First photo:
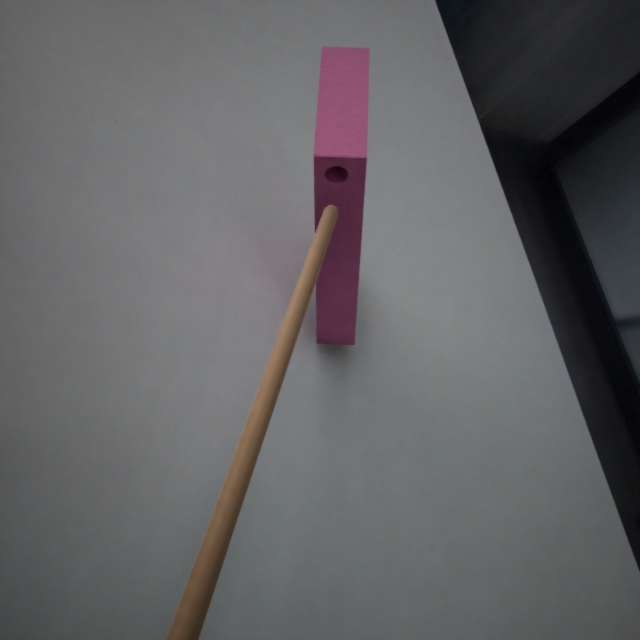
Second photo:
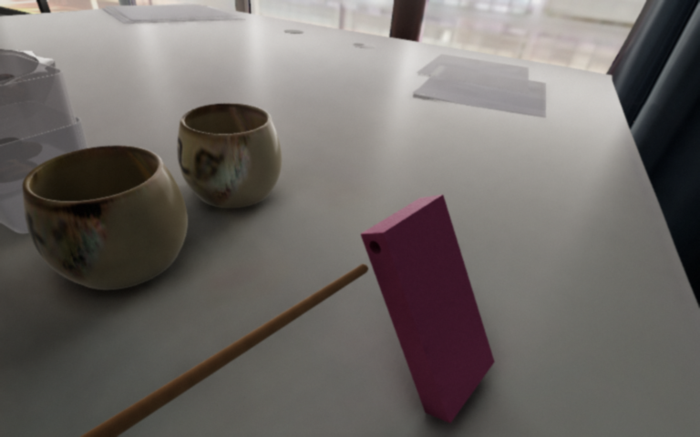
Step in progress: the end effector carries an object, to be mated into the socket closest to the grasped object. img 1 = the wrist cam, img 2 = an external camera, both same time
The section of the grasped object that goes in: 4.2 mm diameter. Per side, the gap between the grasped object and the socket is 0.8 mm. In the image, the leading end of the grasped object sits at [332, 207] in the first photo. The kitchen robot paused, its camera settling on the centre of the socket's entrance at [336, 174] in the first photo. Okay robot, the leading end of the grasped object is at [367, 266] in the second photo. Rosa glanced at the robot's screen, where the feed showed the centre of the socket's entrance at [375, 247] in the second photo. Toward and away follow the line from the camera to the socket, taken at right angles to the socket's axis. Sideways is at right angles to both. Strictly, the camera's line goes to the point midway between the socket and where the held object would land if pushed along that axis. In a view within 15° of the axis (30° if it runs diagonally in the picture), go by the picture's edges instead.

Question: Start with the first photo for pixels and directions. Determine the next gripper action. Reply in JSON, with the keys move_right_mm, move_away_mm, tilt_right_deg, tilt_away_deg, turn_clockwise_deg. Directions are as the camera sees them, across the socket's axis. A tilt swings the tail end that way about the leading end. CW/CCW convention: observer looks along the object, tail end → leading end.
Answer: {"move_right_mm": 0.5, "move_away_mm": -5.0, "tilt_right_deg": 13, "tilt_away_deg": -4, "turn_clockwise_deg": 0}
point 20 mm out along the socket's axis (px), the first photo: [333, 235]
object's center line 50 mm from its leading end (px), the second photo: [251, 339]
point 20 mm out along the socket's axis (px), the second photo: [339, 271]
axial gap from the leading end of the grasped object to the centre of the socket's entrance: 6.7 mm
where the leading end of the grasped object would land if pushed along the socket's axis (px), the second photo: [377, 258]
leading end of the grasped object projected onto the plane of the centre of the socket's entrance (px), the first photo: [333, 187]
